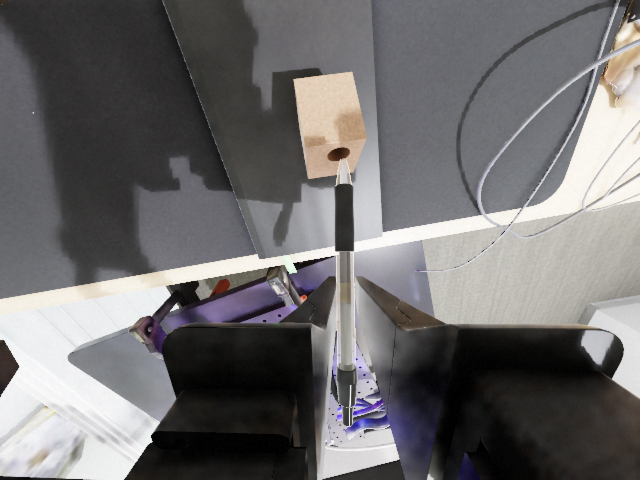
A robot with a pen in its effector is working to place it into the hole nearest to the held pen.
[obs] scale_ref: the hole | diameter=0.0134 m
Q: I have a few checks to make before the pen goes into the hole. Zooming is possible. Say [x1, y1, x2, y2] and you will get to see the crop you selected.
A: [280, 110, 380, 210]
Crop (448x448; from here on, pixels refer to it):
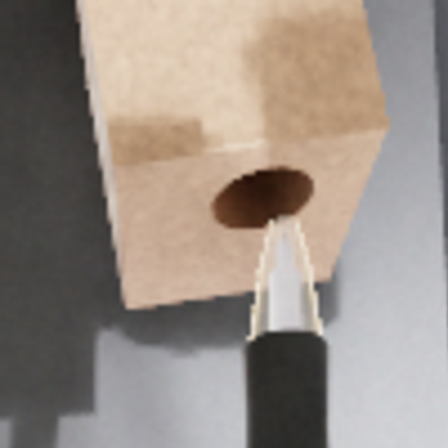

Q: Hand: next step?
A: Tilt the pen's tail end 10° right, pivoting on its leading end. Shift the pen 2 mm left and 4 mm closer to the camera. Then slide it straight in.

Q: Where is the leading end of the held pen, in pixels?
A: (283, 222)

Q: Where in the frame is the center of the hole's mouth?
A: (262, 200)

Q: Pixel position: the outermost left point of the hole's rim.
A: (211, 214)

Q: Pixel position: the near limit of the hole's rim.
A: (256, 170)

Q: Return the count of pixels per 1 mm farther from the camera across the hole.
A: 4.2

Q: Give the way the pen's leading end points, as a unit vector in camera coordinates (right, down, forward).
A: [0.00, -0.99, 0.12]

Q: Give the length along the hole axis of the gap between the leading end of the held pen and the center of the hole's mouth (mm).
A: 1 mm

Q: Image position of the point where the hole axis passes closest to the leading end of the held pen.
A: (264, 210)

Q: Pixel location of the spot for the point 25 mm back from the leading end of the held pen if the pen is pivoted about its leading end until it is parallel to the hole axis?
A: (319, 399)

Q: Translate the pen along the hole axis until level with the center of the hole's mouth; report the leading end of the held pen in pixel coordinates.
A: (282, 212)
